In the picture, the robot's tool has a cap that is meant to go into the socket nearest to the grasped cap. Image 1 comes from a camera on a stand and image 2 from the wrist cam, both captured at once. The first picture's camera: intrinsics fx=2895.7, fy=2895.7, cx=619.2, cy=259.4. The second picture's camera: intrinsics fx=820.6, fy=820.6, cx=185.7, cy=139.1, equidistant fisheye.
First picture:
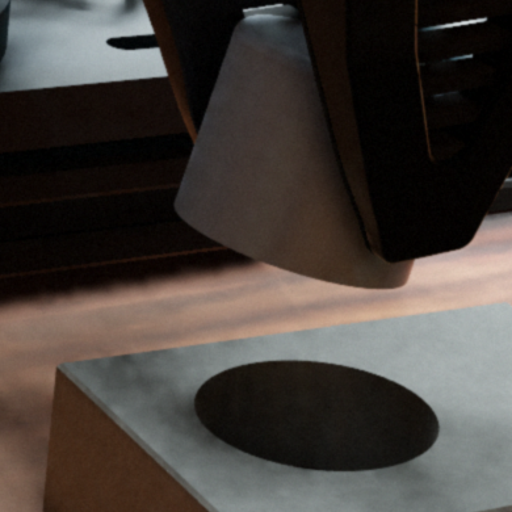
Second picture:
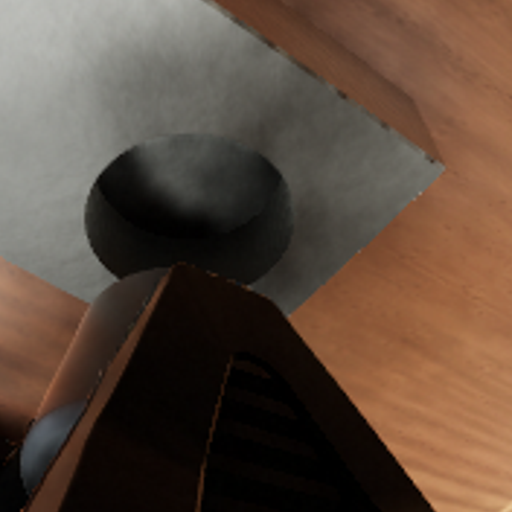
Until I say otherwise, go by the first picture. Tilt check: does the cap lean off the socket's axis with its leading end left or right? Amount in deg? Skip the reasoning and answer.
left, 11.0 deg

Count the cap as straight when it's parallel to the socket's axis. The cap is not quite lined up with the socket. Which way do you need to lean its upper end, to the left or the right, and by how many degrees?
To the left, 11.0°

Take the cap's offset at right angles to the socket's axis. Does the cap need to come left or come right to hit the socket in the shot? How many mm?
Right, 6 mm

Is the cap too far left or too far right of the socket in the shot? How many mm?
Left, 6 mm

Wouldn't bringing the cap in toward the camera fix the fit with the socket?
Yes

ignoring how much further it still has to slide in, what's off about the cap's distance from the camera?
it's too far

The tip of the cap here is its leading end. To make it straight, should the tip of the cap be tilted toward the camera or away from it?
The tip should be tilted 9.0° away from the camera.

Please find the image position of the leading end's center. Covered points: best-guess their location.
x=291, y=241

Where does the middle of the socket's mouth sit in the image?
x=317, y=413

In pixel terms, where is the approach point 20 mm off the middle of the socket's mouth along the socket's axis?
x=335, y=277

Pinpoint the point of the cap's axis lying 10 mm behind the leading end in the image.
x=315, y=170

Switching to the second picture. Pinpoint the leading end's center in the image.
x=189, y=364

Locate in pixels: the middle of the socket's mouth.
x=189, y=223

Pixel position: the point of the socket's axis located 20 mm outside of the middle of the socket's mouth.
x=192, y=313

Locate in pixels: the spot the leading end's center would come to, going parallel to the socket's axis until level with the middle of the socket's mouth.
x=187, y=257

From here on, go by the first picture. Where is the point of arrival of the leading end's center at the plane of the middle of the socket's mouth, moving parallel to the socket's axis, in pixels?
x=271, y=399
